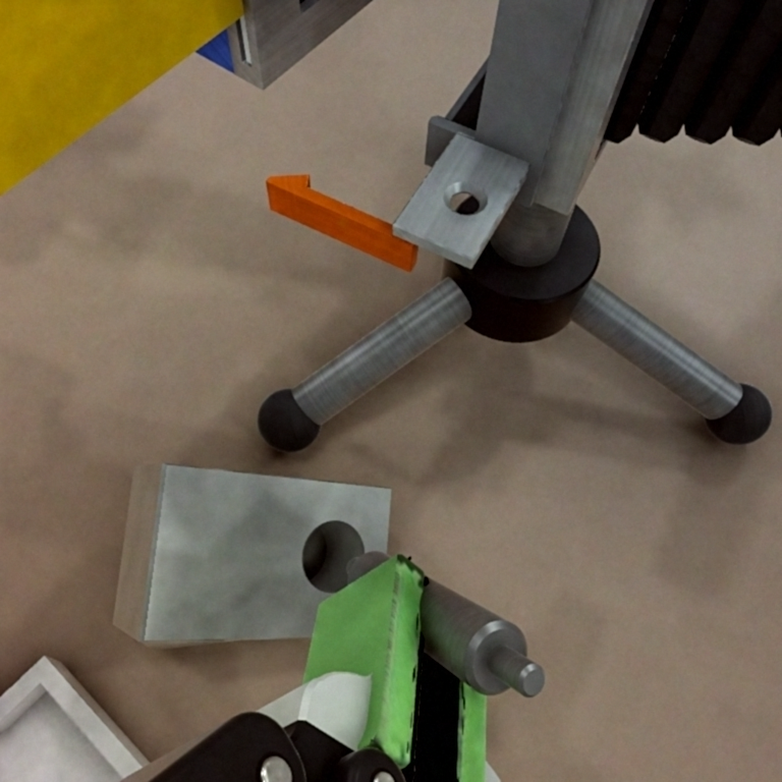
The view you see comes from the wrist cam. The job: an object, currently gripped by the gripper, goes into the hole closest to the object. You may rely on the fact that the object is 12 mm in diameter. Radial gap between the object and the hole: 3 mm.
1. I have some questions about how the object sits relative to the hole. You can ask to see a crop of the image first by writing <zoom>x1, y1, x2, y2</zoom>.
<zoom>230, 440, 490, 700</zoom>
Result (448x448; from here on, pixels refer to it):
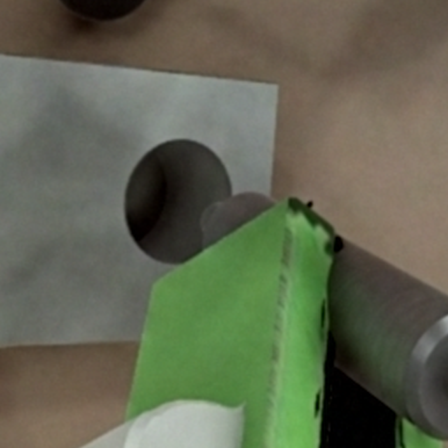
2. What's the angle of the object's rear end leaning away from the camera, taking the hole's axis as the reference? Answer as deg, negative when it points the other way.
-5.7
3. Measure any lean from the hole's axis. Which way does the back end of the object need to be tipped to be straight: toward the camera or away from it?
The back end needs to be tipped away from the camera.
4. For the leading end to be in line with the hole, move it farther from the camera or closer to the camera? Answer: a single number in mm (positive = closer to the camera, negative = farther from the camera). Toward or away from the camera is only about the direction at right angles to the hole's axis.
-2.2
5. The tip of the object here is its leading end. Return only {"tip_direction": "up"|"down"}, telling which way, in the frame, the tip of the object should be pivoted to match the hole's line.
{"tip_direction": "down"}
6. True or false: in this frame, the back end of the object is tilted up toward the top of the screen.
False
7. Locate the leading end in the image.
(216, 219)
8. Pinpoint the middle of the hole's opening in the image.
(179, 201)
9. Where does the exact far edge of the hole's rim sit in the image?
(231, 209)
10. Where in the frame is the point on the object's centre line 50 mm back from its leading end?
(409, 343)
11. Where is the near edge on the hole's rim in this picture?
(125, 192)
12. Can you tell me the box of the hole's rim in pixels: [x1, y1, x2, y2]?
[124, 139, 232, 264]
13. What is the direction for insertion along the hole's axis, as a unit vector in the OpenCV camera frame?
[-0.54, 0.11, 0.83]
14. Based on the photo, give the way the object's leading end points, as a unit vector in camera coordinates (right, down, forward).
[-0.42, -0.03, 0.90]
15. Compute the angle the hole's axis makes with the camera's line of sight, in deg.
28.9 deg
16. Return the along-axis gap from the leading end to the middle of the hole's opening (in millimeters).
14.9 mm
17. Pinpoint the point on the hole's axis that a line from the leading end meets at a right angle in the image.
(232, 209)
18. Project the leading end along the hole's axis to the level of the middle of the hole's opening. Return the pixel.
(164, 210)
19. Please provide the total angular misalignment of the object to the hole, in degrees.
11.4 deg
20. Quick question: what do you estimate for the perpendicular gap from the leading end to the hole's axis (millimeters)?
2.7 mm
